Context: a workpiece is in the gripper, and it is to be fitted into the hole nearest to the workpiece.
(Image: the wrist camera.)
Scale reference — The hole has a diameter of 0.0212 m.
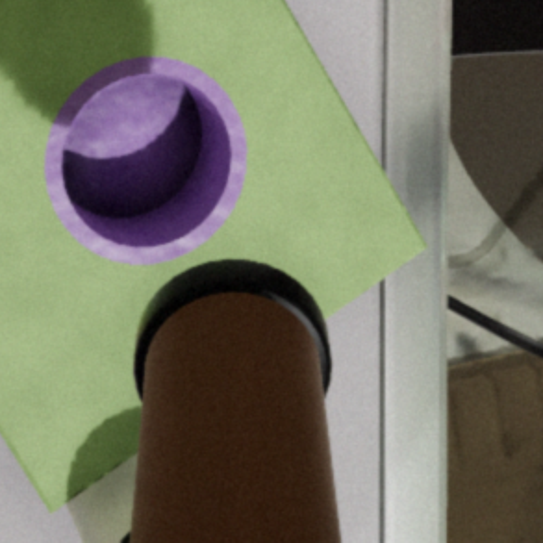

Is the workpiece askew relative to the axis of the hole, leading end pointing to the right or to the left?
Right

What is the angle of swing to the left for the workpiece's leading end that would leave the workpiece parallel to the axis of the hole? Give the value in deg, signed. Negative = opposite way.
13

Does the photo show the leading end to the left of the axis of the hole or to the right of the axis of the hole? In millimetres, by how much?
0.5 mm left

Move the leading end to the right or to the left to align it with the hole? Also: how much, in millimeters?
0.5 mm right

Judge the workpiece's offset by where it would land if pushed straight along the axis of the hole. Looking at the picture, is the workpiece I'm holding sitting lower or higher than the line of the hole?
lower

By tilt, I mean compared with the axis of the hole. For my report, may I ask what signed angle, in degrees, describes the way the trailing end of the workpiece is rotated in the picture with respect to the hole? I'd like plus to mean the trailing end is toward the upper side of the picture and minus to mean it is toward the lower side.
-14°

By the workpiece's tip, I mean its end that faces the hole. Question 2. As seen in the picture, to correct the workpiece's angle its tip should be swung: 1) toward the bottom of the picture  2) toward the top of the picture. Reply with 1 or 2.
1

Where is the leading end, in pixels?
(231, 343)

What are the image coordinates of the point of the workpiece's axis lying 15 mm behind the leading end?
(235, 440)

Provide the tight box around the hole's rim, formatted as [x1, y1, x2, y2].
[62, 73, 230, 247]

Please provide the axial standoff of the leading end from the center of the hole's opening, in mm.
41.8

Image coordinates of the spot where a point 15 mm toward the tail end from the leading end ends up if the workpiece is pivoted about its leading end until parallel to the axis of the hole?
(277, 399)

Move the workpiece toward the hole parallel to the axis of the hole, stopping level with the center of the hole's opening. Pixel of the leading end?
(143, 234)
